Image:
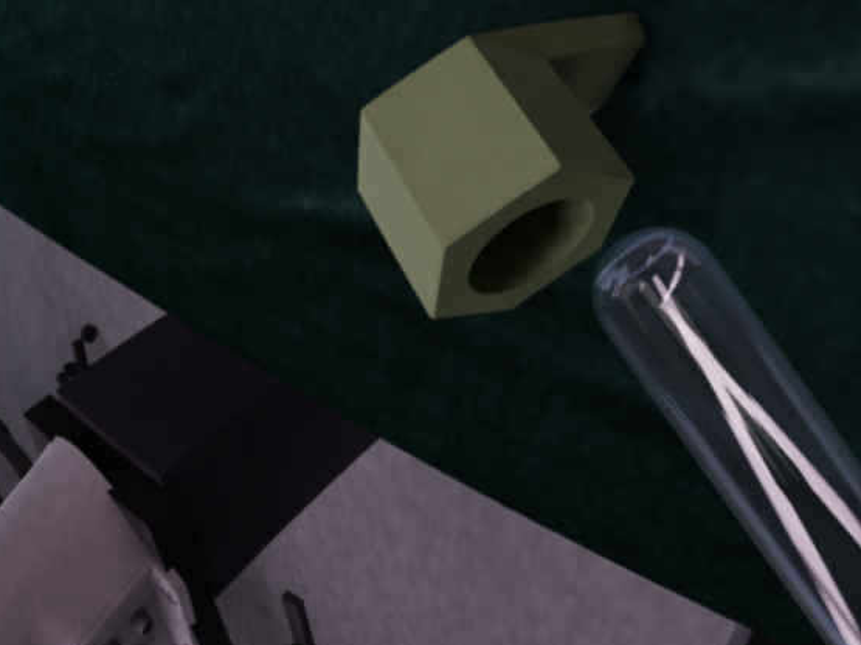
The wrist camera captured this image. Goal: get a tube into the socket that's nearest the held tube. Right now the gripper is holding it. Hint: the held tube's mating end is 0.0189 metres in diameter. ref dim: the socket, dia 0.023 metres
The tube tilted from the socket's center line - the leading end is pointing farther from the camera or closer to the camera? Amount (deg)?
4.5° closer

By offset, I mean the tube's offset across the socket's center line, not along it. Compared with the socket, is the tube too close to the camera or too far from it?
Too close

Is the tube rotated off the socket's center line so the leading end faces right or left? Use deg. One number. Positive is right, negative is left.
-0.6

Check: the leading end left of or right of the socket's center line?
right
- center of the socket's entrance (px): x=532, y=247
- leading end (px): x=622, y=241
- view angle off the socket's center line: 64.9°
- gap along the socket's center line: 11 mm
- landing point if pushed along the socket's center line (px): x=584, y=188
